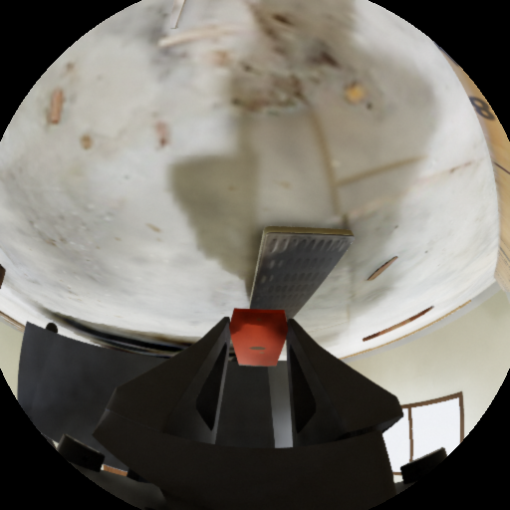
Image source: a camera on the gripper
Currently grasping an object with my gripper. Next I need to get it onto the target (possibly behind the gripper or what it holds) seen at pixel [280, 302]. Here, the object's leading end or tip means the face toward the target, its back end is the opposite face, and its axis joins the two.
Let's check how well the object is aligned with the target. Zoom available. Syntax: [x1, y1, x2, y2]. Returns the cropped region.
[130, 90, 440, 400]
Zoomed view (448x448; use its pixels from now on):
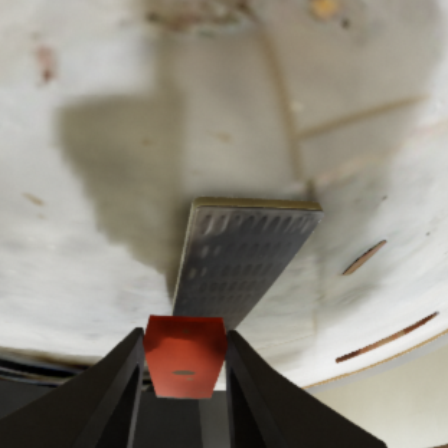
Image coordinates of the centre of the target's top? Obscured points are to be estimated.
[217, 306]
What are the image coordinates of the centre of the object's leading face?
[184, 370]
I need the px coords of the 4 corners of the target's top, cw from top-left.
[193, 206], [328, 210], [224, 341], [165, 344]
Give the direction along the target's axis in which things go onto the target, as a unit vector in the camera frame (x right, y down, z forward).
[-0.07, -0.81, 0.59]
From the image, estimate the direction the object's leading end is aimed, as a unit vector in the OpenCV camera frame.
[0.05, -0.67, 0.74]
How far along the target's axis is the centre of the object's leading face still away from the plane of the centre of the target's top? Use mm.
37.2 mm
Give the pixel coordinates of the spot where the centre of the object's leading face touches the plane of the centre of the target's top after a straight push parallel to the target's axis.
[179, 302]
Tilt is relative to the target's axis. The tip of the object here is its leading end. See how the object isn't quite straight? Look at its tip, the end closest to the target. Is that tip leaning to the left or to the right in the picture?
Right
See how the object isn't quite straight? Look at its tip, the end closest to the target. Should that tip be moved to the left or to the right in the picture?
Left
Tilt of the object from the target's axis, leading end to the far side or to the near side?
far side
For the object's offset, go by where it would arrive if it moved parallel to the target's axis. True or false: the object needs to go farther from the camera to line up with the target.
True
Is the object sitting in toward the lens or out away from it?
in
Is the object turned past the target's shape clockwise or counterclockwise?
counterclockwise
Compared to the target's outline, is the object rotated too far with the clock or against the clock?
against
